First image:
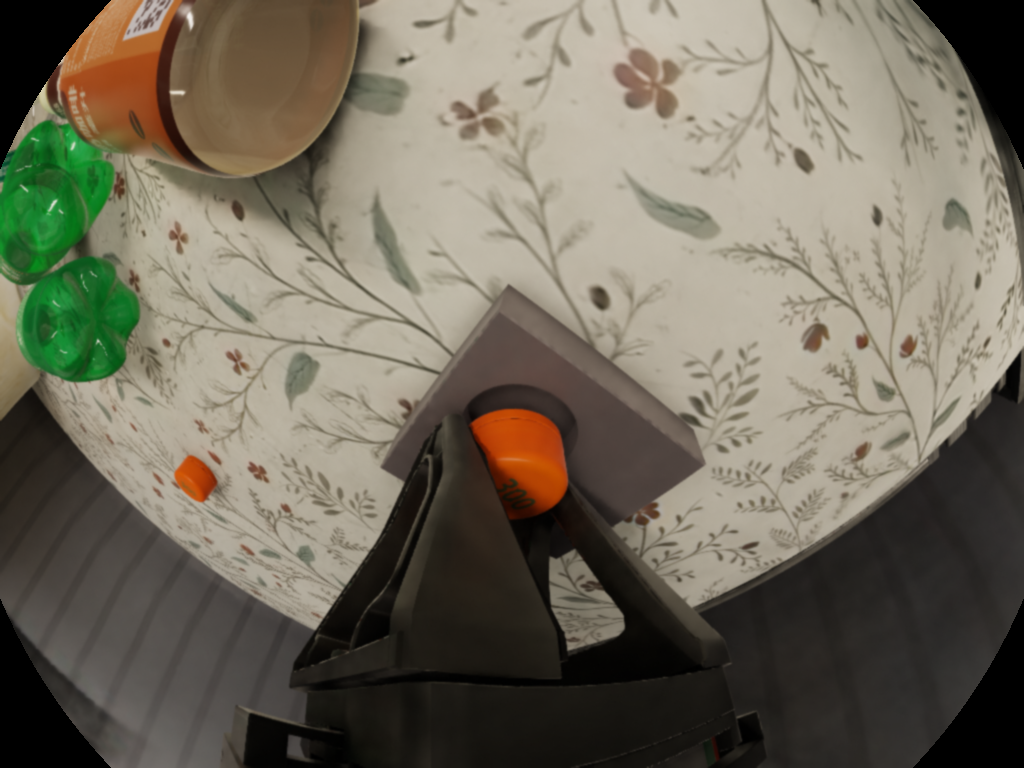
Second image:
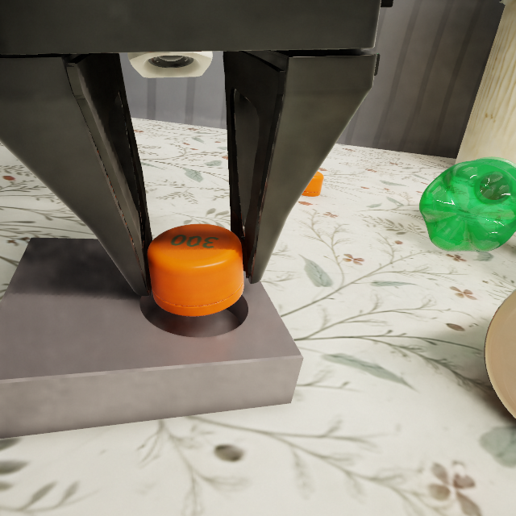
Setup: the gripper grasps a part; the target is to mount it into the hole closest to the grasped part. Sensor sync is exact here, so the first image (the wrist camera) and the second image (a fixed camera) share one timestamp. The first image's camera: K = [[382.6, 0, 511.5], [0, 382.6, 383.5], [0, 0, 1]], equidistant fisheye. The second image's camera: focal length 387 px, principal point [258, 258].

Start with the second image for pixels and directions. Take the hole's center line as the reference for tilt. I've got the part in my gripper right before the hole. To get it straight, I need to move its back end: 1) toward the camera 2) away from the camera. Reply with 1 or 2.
2

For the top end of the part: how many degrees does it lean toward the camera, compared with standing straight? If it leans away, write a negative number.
+4°

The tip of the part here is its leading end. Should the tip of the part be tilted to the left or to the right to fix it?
The tip should be tilted to the left.

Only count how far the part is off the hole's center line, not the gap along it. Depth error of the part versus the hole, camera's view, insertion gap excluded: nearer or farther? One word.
farther

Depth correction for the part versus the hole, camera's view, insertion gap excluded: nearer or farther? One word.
nearer

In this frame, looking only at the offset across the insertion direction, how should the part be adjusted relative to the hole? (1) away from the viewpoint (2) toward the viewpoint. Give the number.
2
